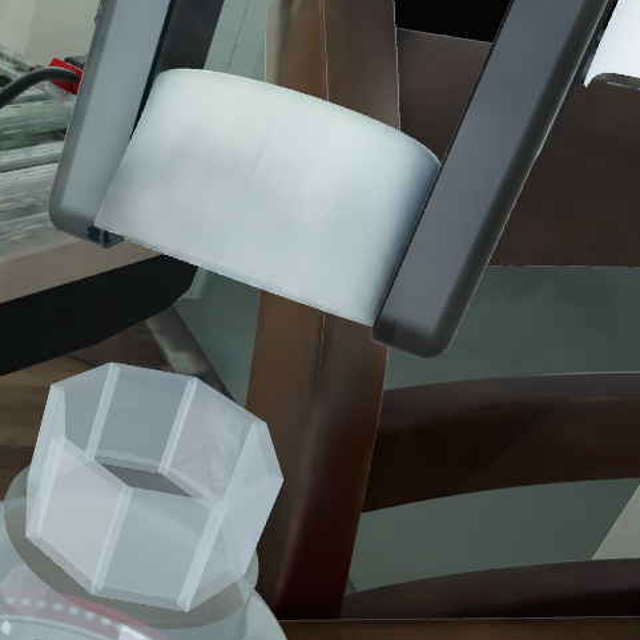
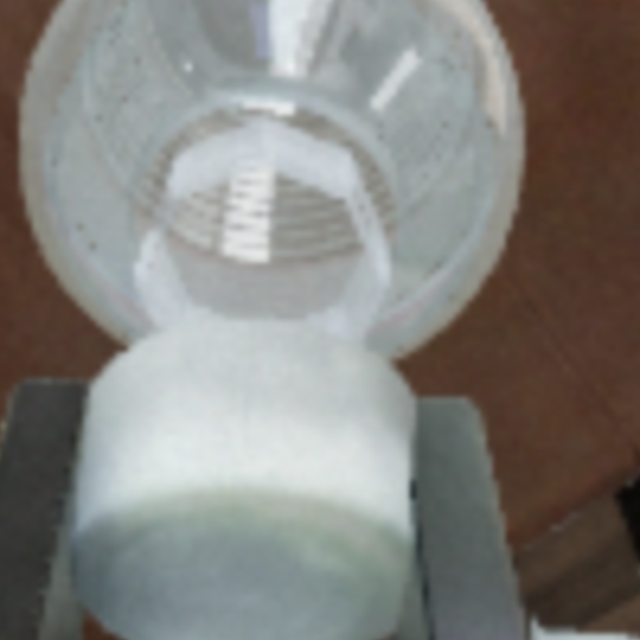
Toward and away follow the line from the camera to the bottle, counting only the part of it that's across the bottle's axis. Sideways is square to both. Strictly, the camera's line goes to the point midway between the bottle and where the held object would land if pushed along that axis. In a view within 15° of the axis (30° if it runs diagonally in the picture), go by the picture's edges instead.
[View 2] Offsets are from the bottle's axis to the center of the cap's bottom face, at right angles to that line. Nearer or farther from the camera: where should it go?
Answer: nearer
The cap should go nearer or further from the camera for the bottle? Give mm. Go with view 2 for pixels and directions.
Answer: Nearer, 9 mm.
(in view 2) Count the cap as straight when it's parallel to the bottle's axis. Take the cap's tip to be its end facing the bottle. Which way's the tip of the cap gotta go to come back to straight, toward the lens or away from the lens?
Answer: Away
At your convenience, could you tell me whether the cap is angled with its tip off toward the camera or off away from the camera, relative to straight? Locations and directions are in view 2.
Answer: Toward
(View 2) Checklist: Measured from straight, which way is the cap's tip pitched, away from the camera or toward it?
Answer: The tip is pitched 25° toward the camera.
